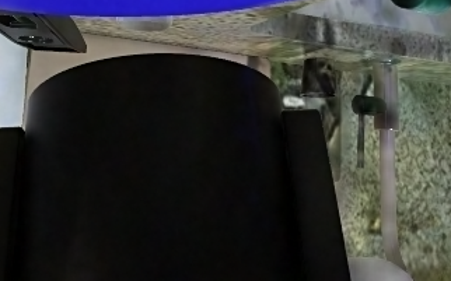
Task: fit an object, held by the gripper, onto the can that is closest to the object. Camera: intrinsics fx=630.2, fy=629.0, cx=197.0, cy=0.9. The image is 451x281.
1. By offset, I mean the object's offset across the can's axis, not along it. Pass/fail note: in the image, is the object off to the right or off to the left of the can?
Off to the right
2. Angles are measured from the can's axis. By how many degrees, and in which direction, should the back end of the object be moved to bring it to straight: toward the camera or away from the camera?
16.5°, away from the camera
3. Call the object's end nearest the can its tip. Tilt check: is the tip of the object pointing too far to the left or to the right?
left
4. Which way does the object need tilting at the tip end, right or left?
Right
